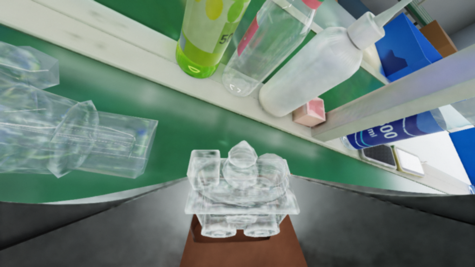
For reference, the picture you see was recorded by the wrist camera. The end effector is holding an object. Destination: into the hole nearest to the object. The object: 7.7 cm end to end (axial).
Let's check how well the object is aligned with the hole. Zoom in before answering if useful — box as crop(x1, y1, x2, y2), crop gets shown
crop(120, 47, 340, 267)
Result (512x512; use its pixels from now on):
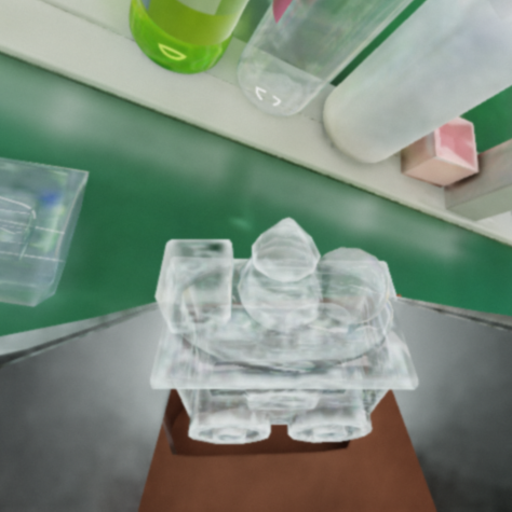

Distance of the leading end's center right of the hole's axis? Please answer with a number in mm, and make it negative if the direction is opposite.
+5.7

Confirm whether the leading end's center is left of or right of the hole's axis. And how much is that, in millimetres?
Right, 5.7 mm

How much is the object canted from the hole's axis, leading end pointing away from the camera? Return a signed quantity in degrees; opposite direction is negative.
+10.3

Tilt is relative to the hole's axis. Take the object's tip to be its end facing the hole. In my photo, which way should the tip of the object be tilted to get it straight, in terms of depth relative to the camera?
Toward the camera

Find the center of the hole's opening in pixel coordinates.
(260, 392)

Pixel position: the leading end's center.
(277, 383)

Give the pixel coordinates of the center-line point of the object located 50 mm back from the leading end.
(278, 304)

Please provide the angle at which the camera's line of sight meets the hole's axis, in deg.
27.9°

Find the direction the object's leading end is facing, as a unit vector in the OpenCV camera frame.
[0.01, 0.70, 0.71]

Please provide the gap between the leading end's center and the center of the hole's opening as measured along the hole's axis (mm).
3.8 mm

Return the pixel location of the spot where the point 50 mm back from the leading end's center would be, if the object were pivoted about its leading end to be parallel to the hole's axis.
(267, 273)

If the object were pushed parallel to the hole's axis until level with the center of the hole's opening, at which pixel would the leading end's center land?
(278, 390)
